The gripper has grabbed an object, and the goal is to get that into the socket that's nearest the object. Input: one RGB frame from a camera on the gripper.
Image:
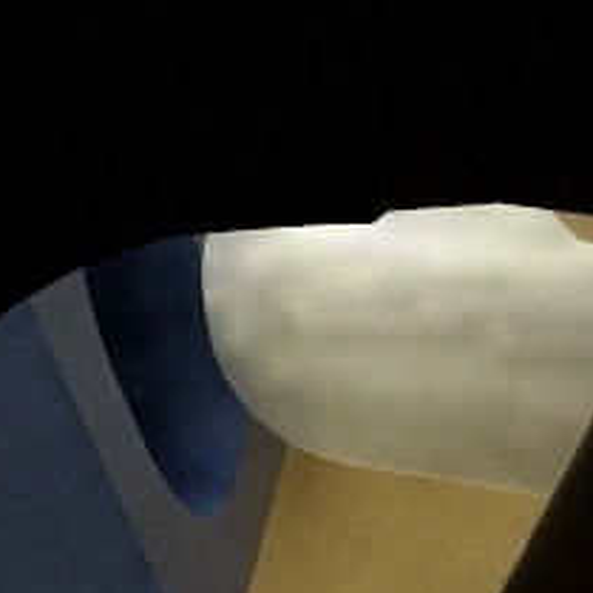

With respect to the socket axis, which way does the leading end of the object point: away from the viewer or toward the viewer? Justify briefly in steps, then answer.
If it were straight, the object would be seen about 67° from end-on
It's seen about 66° from end-on
Its tail end leans 67 - 66 = 1° toward the viewer, so its leading end points away from the viewer
Final answer: Away
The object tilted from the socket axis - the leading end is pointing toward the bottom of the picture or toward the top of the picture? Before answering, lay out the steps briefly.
Leading end at [212, 278]
30 mm back along its center line: [552, 317]
If it were straight, that would be at [543, 200]
The difference has a component of 115.8 px toward the bottom of the picture
At about 12.68 px/mm, that's 115.8 / 12.68 = 9.1 mm
Its tail end leans asin(9.1 / 30) = 18° that way, so its leading end points toward the top of the picture
Final answer: Up
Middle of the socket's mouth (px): [169, 324]
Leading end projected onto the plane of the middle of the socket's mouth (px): [164, 289]
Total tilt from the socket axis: 18°
